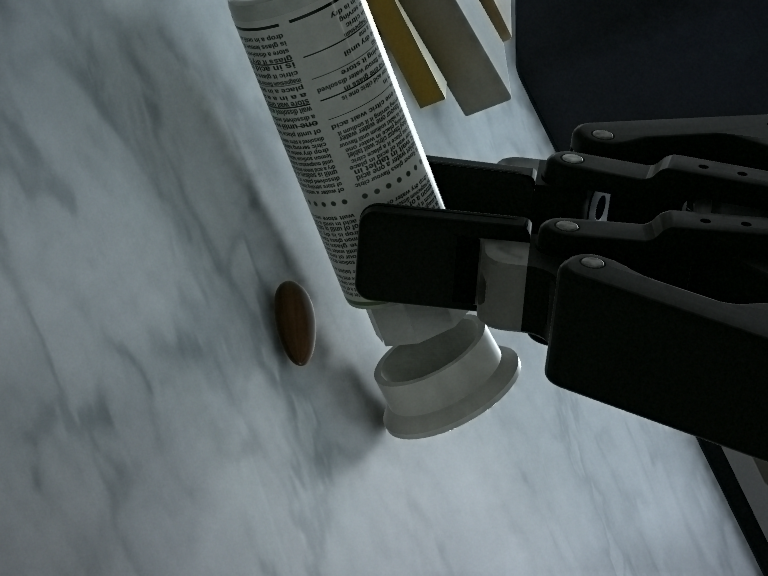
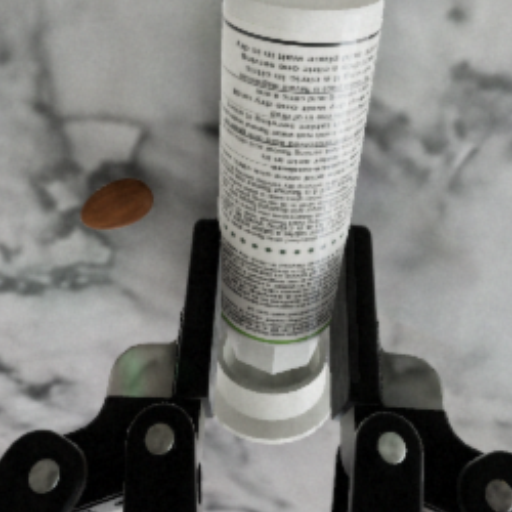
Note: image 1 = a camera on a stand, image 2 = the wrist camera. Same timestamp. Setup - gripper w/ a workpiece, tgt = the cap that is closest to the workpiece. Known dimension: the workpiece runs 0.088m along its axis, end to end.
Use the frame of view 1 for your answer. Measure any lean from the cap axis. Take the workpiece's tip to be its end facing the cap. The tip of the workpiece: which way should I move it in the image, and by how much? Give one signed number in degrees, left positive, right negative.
-6°
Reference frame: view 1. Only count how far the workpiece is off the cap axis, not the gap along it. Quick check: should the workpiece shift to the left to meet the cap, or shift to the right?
It should shift to the left.
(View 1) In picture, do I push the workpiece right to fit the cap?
No
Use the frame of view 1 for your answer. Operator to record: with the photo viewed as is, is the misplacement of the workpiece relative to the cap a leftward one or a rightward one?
Rightward
